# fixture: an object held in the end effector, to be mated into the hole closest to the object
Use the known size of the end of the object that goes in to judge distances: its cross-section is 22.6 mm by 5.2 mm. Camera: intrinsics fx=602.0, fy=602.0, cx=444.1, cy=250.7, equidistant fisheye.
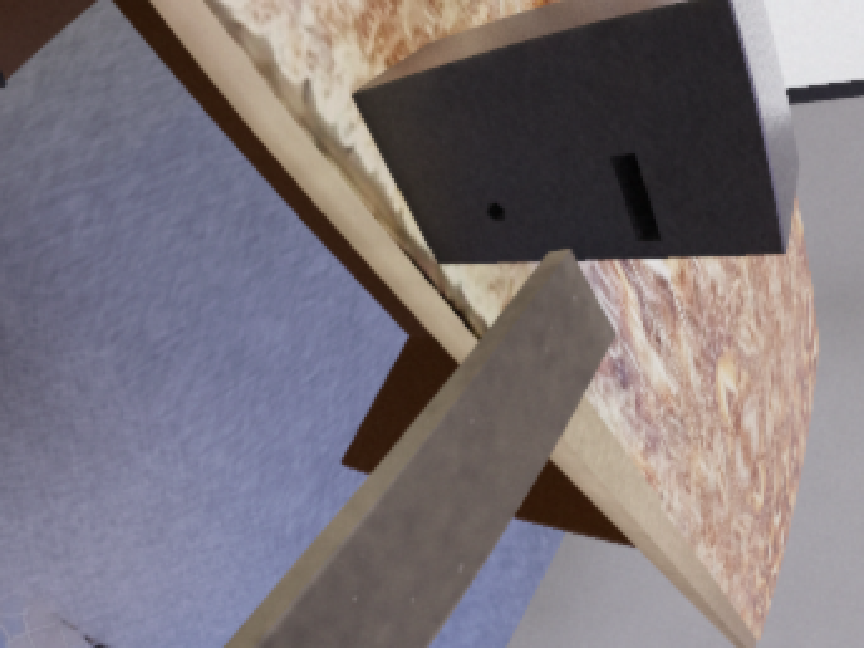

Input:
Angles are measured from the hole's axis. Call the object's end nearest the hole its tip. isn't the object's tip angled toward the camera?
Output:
yes

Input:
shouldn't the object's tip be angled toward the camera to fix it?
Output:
no

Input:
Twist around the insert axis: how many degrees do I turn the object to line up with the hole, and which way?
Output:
8°, clockwise

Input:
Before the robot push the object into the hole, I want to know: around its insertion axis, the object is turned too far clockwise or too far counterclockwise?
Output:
Too far counterclockwise
